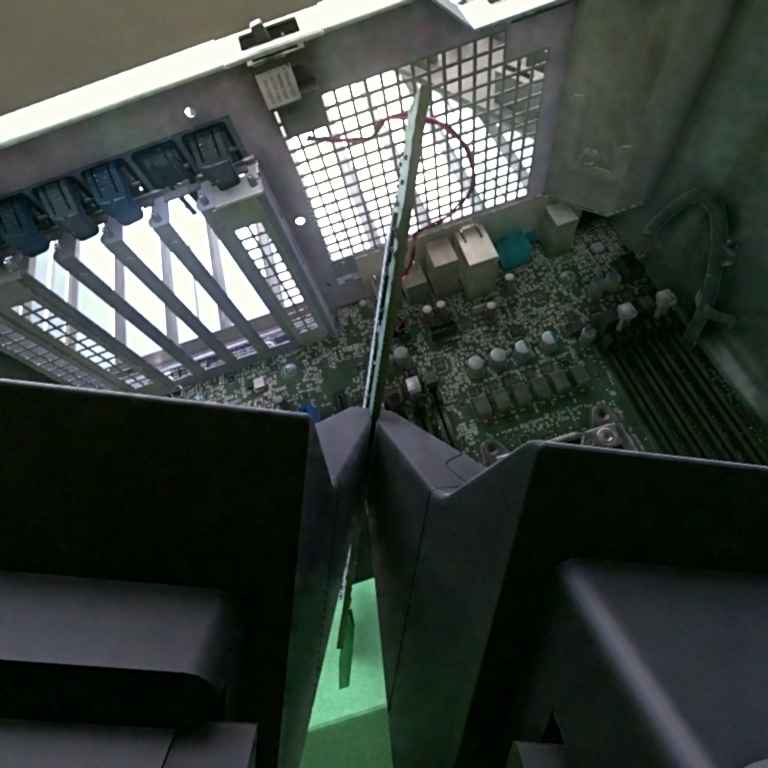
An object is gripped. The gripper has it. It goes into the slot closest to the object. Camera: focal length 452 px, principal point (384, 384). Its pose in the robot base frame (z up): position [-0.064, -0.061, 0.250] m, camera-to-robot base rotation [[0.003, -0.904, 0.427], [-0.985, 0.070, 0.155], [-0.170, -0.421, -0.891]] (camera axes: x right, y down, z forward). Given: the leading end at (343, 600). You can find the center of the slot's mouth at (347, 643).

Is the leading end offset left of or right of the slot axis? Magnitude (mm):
right, 3.5 mm
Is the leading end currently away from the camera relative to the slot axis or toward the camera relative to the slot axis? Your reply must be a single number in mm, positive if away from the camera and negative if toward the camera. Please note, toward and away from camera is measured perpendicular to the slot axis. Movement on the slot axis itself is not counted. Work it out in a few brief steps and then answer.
Leading end at (343, 600), slot at (347, 643)
Gap along the axis ≈ 7.1 mm
Pushed straight in, it lands at (351, 620)
Its miss has a component of 18.6 px away from the camera
Scale that way ≈ 2.01 px/mm
Offset = 18.6 / 2.01 = 9.3 mm
So: 9.3
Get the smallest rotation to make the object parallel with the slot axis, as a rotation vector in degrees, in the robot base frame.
[-20, 14, 21]
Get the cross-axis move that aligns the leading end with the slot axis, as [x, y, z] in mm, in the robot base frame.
[-5.6, -0.9, 8.1]
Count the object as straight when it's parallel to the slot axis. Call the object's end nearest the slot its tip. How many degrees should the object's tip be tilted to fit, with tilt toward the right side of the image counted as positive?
19°
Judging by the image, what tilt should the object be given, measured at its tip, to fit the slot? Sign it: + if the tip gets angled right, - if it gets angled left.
19°
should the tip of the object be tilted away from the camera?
no
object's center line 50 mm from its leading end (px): (363, 471)
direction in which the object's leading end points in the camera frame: [-0.14, 0.89, 0.44]
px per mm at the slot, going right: 3.6
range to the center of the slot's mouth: 15.2 cm
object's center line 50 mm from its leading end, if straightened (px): (287, 453)
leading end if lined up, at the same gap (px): (338, 622)
